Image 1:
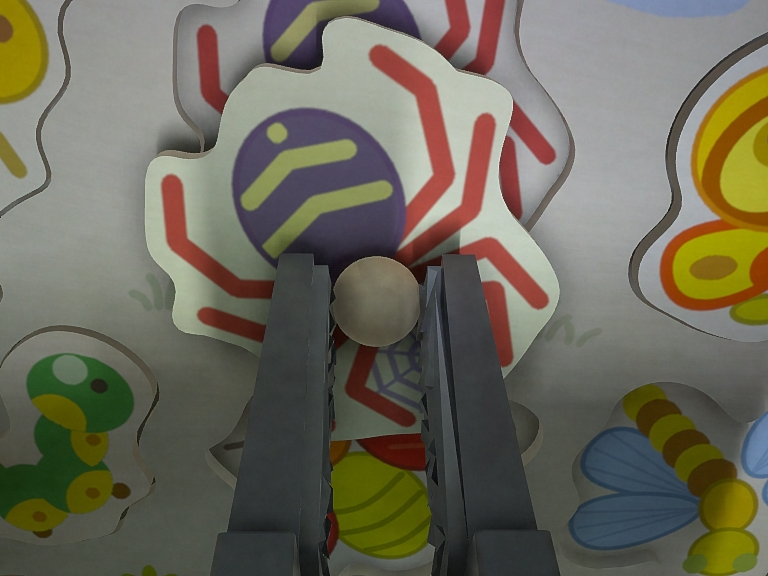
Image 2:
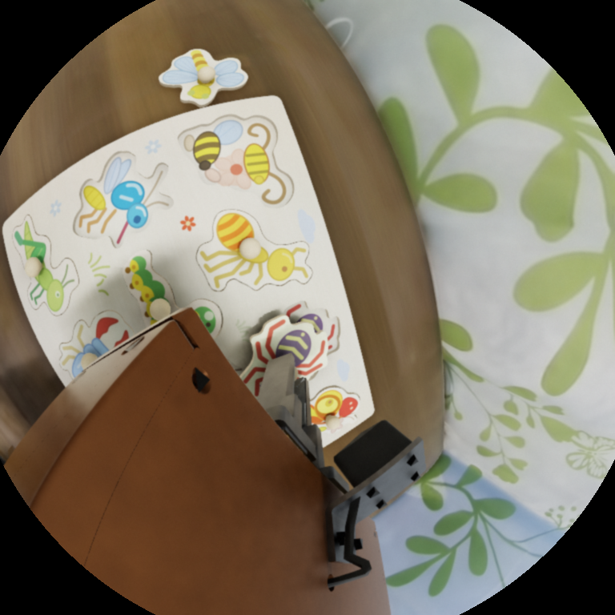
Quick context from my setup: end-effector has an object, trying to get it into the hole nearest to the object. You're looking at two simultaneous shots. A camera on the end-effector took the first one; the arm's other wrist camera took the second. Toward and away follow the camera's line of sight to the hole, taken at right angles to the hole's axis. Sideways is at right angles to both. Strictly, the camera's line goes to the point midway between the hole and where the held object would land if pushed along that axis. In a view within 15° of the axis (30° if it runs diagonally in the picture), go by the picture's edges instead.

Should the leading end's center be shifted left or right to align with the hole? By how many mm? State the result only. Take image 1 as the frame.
5.7 mm right
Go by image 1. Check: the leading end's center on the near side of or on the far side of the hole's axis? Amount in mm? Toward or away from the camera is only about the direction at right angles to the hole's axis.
17.3 mm to the far side
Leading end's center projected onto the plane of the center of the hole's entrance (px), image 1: (361, 224)
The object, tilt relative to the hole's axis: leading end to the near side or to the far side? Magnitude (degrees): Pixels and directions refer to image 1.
1° to the far side
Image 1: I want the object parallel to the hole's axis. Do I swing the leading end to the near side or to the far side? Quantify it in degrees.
1° to the near side
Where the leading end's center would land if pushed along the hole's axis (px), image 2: (280, 355)
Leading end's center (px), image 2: (285, 361)
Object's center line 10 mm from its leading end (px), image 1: (364, 273)
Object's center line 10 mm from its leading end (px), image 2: (291, 367)
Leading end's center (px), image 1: (363, 248)
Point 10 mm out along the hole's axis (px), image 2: (309, 350)
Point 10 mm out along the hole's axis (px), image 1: (389, 129)
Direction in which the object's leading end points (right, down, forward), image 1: [-0.04, -0.41, 0.91]
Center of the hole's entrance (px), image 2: (303, 345)
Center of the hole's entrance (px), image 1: (385, 114)
